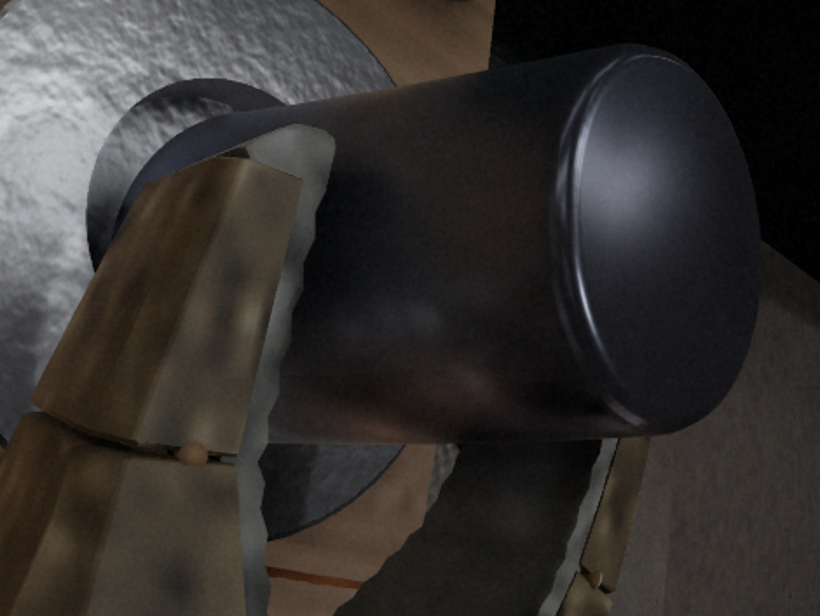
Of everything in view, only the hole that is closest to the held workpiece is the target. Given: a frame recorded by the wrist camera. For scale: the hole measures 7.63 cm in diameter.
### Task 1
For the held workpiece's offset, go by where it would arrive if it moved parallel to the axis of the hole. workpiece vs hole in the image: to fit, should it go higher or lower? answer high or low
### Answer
high
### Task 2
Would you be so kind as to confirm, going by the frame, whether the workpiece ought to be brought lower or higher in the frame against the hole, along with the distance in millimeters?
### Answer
Higher, 12.2 mm
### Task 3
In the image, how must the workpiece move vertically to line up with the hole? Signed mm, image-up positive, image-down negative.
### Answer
+12.2 mm
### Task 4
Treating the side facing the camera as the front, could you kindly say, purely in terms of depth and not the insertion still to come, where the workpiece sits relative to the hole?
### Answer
In front of it
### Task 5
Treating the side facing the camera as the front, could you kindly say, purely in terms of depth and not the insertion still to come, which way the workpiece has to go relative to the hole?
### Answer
Toward the back
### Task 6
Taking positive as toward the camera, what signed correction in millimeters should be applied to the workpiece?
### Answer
-2.6 mm
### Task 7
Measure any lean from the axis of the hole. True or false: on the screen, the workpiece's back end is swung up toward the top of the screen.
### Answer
False
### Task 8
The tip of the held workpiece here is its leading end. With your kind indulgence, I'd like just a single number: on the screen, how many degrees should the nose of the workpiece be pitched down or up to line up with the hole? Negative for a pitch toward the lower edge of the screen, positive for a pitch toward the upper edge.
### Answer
-4°
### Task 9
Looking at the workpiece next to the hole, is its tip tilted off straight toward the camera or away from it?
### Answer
Its tip is tilted off away from the camera.
